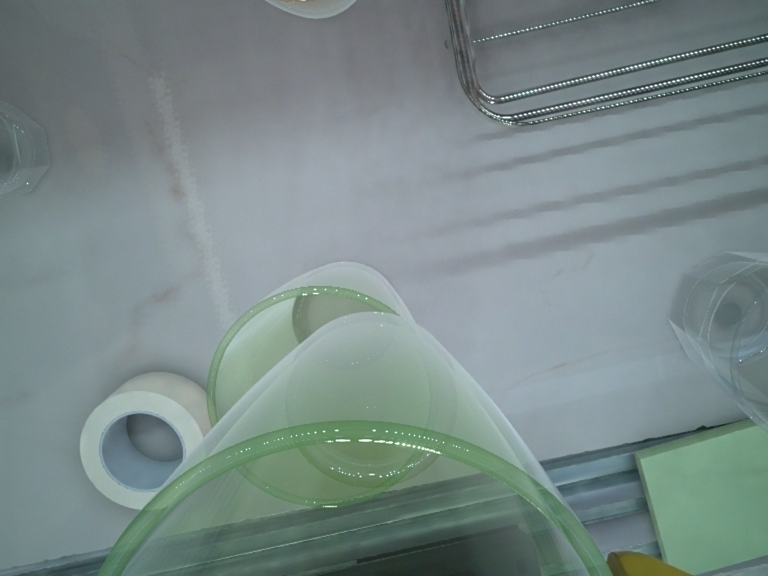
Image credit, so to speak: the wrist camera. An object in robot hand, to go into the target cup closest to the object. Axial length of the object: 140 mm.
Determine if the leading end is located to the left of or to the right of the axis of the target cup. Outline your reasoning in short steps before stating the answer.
Leading end at (371, 395), target cup at (322, 401)
Gap along the axis ≈ 4.2 mm
Pushed straight in, it lands at (372, 391)
Its miss has a component of 47.5 px to the right
Scale that way ≈ 2.81 px/mm
Offset = 47.5 / 2.81 = 16.9 mm
=> Right
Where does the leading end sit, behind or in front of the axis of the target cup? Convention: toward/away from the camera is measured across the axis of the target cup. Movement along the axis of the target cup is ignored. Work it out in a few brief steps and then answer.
Leading end at (371, 395), target cup at (322, 401)
Gap along the axis ≈ 4.2 mm
Pushed straight in, it lands at (372, 391)
Its miss has a component of 18.5 px toward the viewer
Scale that way ≈ 2.68 px/mm
Offset = 18.5 / 2.68 = 6.9 mm
=> In front
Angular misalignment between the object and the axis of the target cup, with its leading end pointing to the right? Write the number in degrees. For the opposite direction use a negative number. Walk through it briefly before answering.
Leading end at (371, 395)
50 mm back along its center line: (369, 452)
If it were straight, that would be at (367, 455)
The difference has a component of 1.1 px to the right
At about 3.6 px/mm, that's 1.1 / 3.6 = 0.3 mm
Its back end leans asin(0.3 / 50) = 0° that way
=> 0
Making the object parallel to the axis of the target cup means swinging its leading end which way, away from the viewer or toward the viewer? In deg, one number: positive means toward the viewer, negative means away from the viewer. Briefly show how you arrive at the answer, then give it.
Leading end at (371, 395)
50 mm back along its center line: (369, 452)
If it were straight, that would be at (367, 455)
The difference has a component of 4.0 px toward the viewer
At about 3.39 px/mm, that's 4.0 / 3.39 = 1.2 mm
Its back end leans asin(1.2 / 50) = 1° that way, so its leading end points away from the viewer
=> 1
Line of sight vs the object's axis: 18°
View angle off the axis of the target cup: 21°
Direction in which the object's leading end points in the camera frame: [0.00, -0.16, 0.99]
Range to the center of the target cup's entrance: 24.8 cm
